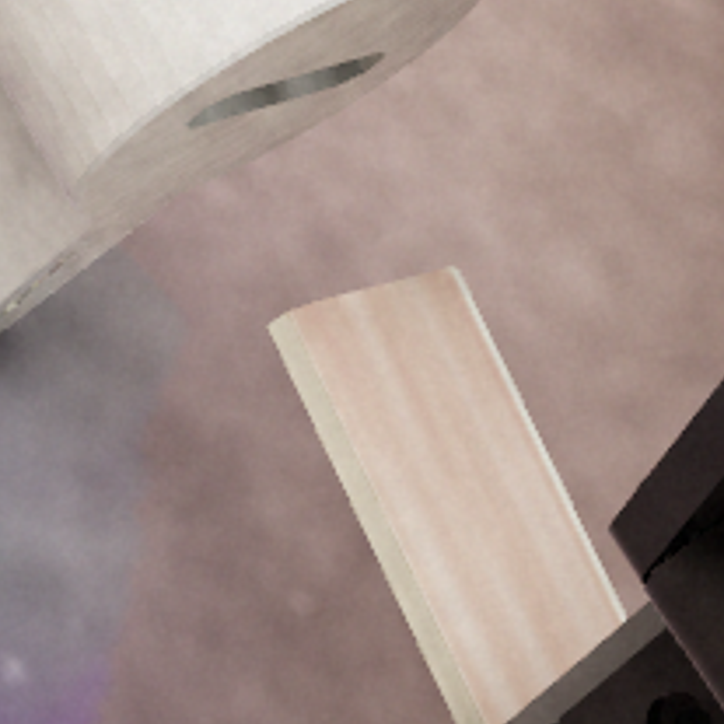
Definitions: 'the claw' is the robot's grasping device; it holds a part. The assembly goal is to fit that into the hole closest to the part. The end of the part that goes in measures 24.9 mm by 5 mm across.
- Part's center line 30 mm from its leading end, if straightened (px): [536, 591]
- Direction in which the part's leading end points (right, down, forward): [-0.42, -0.89, 0.16]
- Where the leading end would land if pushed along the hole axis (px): [258, 114]
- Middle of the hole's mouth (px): [287, 89]
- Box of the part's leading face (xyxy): [271, 267, 453, 325]
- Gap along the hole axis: 18.8 mm
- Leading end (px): [364, 296]
